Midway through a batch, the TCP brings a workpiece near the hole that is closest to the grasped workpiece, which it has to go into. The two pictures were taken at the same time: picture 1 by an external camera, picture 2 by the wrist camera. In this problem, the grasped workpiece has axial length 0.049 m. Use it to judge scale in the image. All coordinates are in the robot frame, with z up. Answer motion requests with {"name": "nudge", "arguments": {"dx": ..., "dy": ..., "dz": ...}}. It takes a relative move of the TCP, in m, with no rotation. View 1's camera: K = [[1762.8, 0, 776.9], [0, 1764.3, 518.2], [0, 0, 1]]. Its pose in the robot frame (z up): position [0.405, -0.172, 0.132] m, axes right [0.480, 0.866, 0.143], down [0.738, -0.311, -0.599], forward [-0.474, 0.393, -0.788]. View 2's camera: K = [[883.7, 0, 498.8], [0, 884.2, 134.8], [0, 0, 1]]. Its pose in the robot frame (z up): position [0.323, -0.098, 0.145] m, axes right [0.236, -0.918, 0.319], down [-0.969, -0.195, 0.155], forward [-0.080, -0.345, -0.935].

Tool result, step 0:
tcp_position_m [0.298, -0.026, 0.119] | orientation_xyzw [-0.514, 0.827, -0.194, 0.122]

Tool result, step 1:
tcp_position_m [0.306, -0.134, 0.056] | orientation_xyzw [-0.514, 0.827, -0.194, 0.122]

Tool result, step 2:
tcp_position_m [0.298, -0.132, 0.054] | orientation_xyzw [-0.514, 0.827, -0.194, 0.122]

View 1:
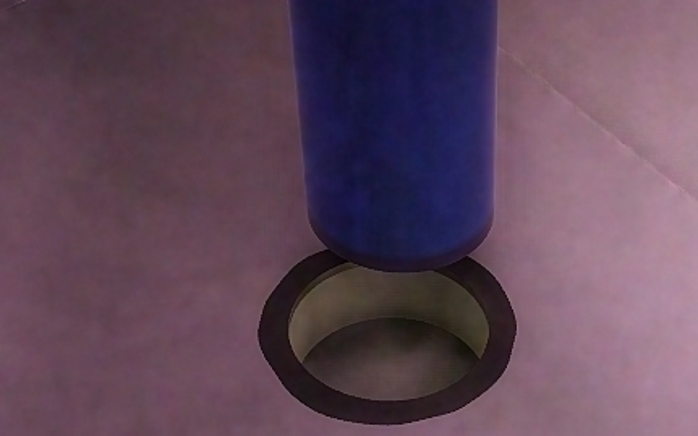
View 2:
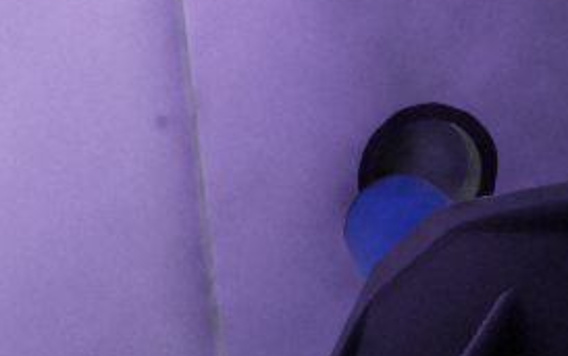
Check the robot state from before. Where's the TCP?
[0.298, -0.132, 0.054]
